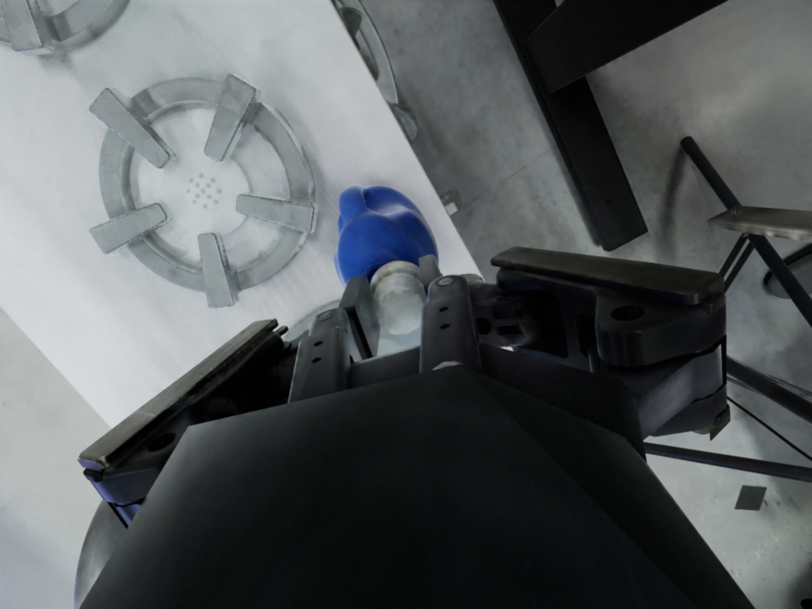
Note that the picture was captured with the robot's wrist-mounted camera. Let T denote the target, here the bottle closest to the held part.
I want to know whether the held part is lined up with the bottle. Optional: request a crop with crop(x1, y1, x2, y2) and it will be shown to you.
crop(330, 240, 450, 360)
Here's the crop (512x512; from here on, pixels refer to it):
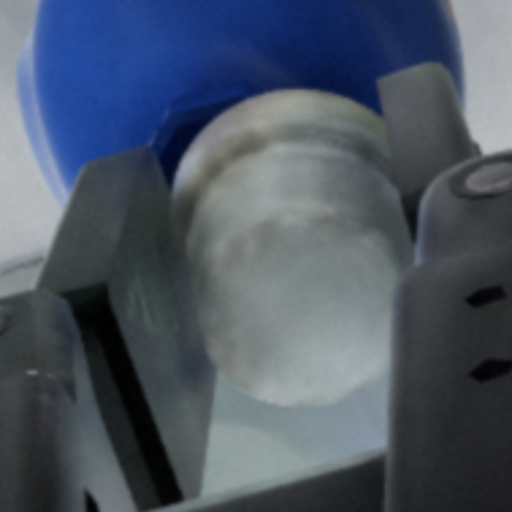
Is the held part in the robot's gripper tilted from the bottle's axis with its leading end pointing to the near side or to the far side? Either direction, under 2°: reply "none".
Near side
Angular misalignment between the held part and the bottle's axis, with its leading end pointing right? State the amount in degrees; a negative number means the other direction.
-3
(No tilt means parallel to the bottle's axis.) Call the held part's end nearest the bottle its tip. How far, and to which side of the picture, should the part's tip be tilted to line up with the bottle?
3° to the right
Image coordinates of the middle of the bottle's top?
(230, 193)
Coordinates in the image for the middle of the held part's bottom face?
(297, 205)
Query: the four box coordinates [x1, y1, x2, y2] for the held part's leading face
[172, 87, 423, 316]
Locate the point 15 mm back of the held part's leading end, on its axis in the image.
(301, 272)
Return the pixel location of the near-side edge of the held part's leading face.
(313, 87)
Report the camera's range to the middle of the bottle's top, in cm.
18.9 cm
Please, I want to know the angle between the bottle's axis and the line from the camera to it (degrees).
15
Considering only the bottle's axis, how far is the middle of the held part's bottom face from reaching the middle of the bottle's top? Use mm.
3 mm
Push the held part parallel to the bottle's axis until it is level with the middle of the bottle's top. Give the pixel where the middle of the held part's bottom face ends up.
(298, 196)
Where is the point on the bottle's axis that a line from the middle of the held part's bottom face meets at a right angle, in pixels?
(229, 202)
